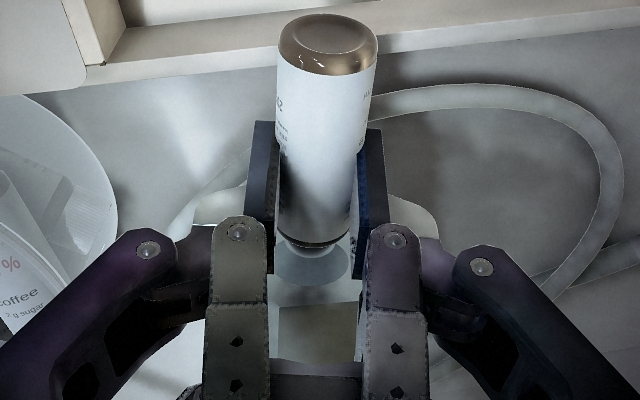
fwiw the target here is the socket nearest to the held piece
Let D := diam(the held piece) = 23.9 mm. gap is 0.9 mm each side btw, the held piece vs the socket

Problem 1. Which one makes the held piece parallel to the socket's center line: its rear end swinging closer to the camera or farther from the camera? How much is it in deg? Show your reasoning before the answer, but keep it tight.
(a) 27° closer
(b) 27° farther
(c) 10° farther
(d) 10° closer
Leading end at (310, 238)
50 mm back along its center line: (322, 104)
If it were straight, that would be at (319, 88)
The difference has a component of 13.5 px closer to the camera
At about 1.57 px/mm, that's 13.5 / 1.57 = 8.6 mm
Its rear end leans asin(8.6 / 50) = 10° that way, so its leading end points farther from the camera
Answer: c
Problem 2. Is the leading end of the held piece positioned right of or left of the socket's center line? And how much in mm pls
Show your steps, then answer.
Leading end at (310, 238), socket at (308, 259)
Gap along the axis ≈ 9.5 mm
Pushed straight in, it lands at (308, 262)
Its miss has a component of 0.2 px right
Scale that way ≈ 3.14 px/mm
Offset = 0.2 / 3.14 = 0.1 mm
Answer: 0.1 mm right
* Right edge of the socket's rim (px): (348, 262)
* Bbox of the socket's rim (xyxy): [268, 235, 348, 286]
